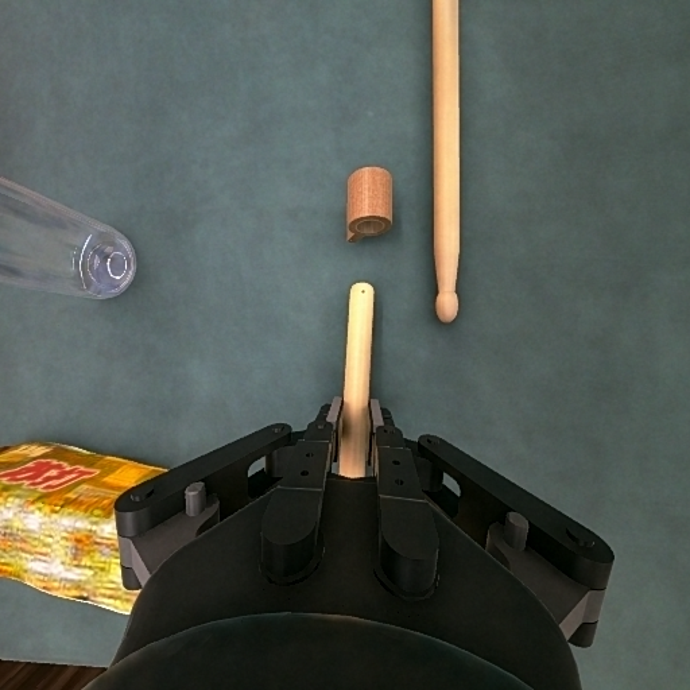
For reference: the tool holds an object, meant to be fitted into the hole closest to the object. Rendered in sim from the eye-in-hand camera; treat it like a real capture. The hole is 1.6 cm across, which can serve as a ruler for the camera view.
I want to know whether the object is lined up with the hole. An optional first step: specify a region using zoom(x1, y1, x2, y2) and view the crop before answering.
zoom(280, 160, 470, 350)
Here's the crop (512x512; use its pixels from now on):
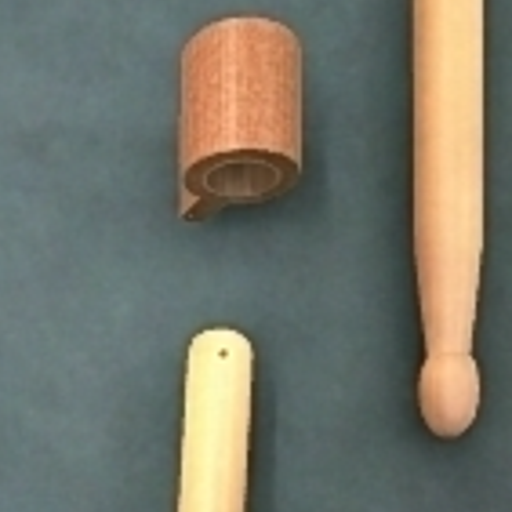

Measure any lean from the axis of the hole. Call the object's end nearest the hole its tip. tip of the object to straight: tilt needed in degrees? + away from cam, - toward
-6°

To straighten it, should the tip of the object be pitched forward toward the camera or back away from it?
The tip should be pitched forward toward the camera.

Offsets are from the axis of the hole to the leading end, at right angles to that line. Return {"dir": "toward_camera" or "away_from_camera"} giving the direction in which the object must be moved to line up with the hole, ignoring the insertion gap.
{"dir": "toward_camera"}

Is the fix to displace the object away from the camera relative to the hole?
No

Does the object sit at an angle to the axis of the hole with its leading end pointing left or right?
Right

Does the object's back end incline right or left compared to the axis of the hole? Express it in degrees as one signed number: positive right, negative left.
-3

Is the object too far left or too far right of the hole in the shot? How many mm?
Left, 4.7 mm

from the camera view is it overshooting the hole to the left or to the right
to the left

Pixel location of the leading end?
(221, 332)

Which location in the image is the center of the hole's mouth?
(241, 179)

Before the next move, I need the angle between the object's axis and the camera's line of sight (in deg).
71

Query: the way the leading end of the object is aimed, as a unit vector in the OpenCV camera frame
[0.06, -0.99, 0.08]

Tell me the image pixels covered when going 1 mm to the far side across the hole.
2.1

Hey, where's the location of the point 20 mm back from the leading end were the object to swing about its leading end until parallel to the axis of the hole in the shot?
(221, 417)

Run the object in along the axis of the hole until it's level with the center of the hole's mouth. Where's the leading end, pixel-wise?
(221, 192)
